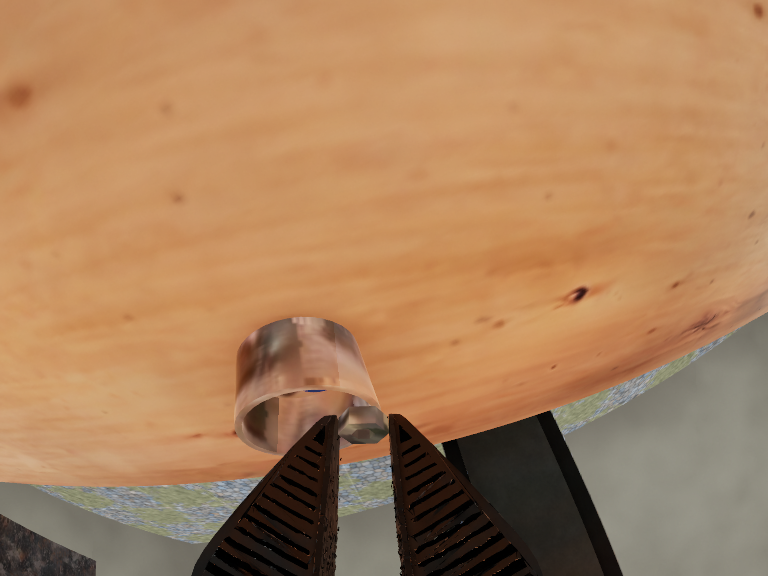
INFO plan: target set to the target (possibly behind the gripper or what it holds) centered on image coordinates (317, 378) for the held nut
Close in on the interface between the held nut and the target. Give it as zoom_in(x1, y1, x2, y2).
zoom_in(220, 260, 450, 490)
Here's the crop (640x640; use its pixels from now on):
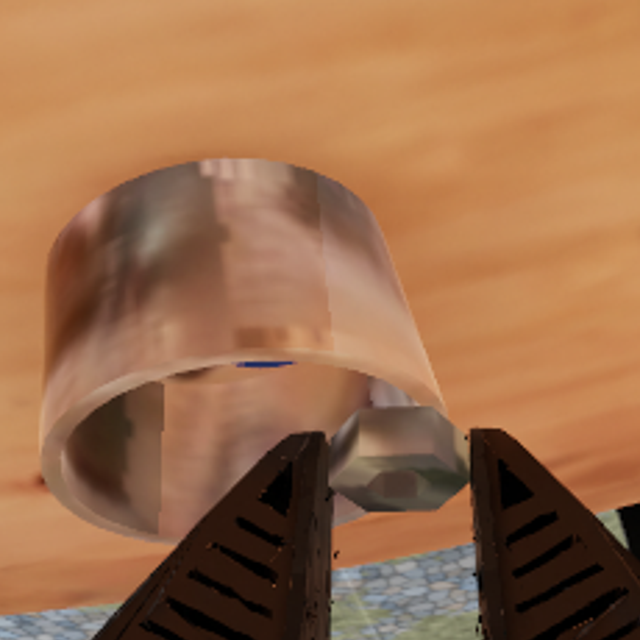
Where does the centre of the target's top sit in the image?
[270, 330]
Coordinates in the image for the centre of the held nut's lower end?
[398, 438]
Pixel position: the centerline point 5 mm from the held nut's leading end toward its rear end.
[398, 484]
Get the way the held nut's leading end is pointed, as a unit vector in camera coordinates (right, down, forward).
[-0.04, -0.65, 0.76]
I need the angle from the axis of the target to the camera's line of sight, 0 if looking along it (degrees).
55.6
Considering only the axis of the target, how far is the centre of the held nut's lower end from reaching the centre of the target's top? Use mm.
20.4 mm
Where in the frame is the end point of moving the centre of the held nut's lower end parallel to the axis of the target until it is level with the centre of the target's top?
[365, 269]
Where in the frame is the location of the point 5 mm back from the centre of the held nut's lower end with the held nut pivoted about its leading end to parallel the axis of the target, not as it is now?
[408, 484]
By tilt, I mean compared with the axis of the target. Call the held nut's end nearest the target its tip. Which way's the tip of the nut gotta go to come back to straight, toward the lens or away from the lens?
Toward
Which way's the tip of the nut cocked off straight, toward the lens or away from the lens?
Away
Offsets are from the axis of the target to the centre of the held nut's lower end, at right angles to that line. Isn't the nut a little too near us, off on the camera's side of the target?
Yes
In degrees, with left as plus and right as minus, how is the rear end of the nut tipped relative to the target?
+9.7°
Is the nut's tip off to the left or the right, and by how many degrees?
The right, 9.7°
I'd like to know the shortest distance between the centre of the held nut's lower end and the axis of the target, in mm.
14.0
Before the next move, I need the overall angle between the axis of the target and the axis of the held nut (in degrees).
10.1
